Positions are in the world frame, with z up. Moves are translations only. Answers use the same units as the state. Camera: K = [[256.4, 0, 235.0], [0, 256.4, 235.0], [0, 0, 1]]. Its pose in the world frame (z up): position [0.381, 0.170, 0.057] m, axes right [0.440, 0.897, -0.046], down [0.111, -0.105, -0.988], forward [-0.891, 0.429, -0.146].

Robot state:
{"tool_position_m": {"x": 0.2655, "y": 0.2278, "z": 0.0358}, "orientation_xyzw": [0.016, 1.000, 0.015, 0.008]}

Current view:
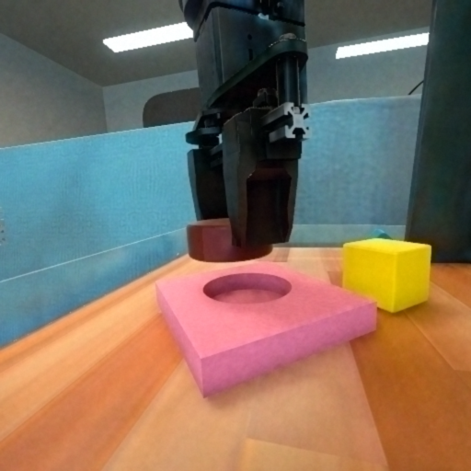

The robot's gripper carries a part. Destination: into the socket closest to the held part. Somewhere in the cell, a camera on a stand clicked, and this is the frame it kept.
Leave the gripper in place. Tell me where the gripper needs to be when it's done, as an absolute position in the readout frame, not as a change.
{"x": 0.2655, "y": 0.2278, "z": 0.0358}
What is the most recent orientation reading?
[0.016, 1.000, 0.015, 0.008]
